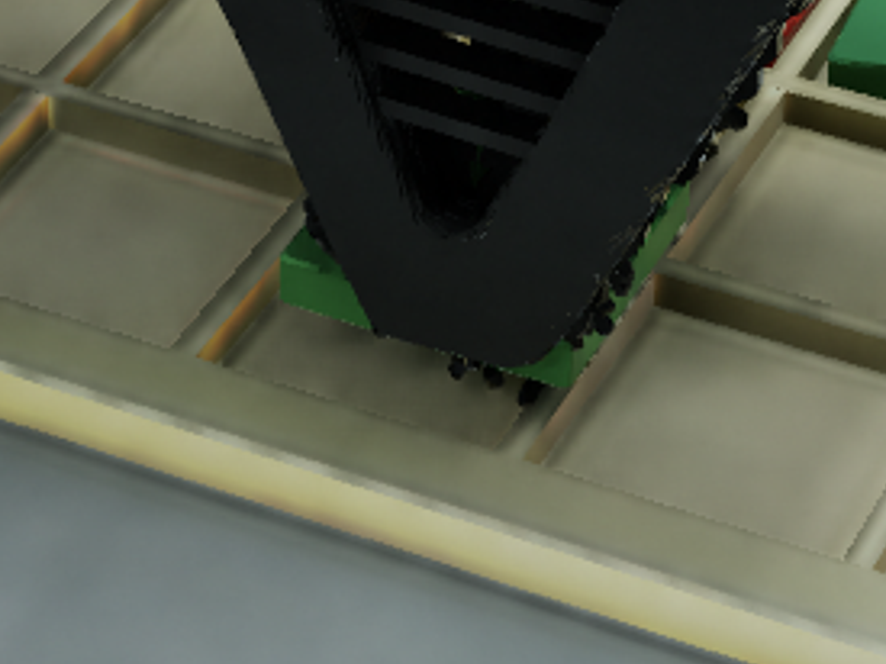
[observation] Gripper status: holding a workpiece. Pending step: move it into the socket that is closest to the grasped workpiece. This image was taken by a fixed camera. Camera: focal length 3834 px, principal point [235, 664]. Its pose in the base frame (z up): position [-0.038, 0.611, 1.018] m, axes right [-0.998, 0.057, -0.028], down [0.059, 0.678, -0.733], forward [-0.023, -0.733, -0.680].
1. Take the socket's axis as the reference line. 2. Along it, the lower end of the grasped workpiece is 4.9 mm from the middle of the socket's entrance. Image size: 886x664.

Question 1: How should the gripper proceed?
Move the workpiece 6 mm left. Then push it straight in.

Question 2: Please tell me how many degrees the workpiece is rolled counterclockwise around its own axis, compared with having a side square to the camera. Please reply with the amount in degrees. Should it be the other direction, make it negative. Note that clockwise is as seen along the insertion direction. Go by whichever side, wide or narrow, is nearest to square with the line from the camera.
-22

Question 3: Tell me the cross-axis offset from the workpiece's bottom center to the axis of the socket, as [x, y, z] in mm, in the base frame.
[5.9, 0.0, 0.0]

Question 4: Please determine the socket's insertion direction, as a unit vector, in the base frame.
[0.00, 0.00, -1.00]

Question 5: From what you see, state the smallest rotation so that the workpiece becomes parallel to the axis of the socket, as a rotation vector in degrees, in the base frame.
[0, 2, 0]

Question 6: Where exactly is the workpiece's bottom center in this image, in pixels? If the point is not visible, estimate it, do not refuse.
[485, 259]

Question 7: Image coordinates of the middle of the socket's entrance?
[414, 310]

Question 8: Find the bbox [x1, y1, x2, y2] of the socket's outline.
[190, 180, 633, 452]

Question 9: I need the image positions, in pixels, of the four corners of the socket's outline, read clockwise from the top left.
[341, 180], [633, 264], [494, 452], [190, 357]

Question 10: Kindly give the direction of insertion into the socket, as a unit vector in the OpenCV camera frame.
[0.03, 0.73, 0.68]

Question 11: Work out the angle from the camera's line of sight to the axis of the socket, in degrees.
52

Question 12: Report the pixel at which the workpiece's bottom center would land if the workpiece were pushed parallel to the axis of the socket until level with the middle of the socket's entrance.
[484, 306]

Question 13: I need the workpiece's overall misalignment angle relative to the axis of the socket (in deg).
2
